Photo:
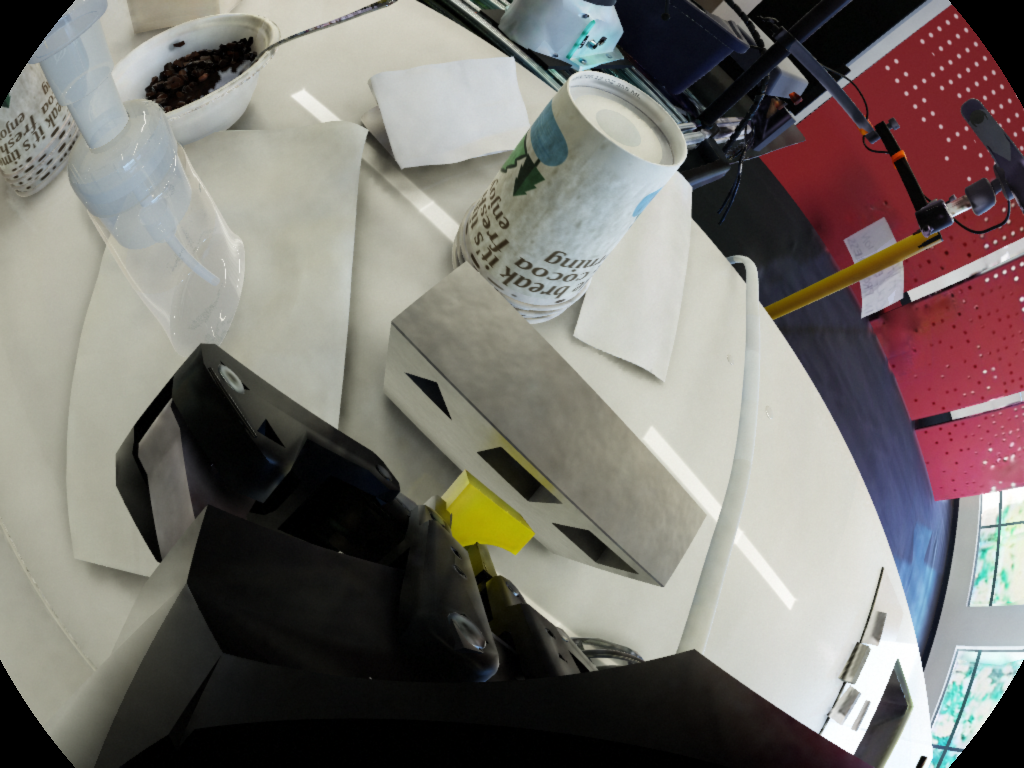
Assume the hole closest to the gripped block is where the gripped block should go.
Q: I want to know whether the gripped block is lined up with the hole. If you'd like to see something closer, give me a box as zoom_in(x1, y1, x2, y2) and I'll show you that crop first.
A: zoom_in(430, 420, 600, 590)
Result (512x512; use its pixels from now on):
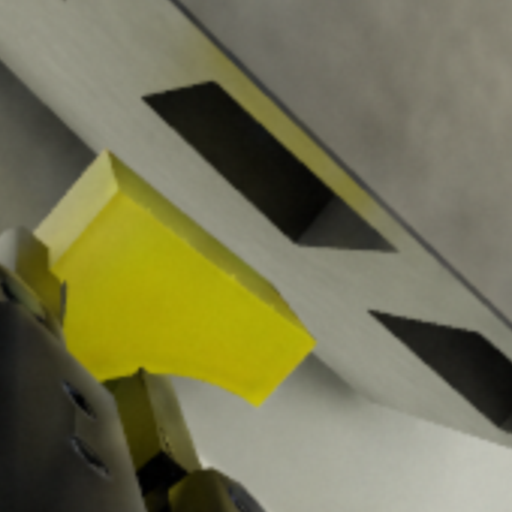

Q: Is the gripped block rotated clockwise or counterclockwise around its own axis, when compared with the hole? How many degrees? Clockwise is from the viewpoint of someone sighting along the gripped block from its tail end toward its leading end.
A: 1° counterclockwise

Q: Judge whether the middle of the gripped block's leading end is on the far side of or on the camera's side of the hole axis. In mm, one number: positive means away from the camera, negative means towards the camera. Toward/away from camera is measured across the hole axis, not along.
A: +2.0

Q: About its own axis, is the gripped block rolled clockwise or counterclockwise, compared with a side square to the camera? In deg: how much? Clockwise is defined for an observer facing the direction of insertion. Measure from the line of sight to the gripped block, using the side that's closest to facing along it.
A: 13° clockwise

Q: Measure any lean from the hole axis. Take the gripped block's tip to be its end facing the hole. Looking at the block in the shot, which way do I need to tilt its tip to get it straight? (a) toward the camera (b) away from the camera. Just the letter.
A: b

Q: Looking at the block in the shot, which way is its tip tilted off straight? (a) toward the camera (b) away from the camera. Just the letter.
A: a

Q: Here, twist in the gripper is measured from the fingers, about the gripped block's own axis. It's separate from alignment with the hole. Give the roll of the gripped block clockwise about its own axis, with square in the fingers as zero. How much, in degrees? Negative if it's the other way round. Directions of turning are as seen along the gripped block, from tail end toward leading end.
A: -1
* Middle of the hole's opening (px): [260, 170]
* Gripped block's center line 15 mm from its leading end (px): [127, 324]
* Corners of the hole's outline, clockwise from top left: [139, 97], [214, 74], [402, 255], [295, 245]
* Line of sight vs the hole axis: 76°
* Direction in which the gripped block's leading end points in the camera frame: [0.65, -0.75, 0.14]

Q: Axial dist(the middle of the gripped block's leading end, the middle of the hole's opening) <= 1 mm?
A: No
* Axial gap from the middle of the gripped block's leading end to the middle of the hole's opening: 10.4 mm
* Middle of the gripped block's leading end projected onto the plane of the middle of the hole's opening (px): [258, 174]
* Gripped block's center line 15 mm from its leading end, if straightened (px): [126, 326]
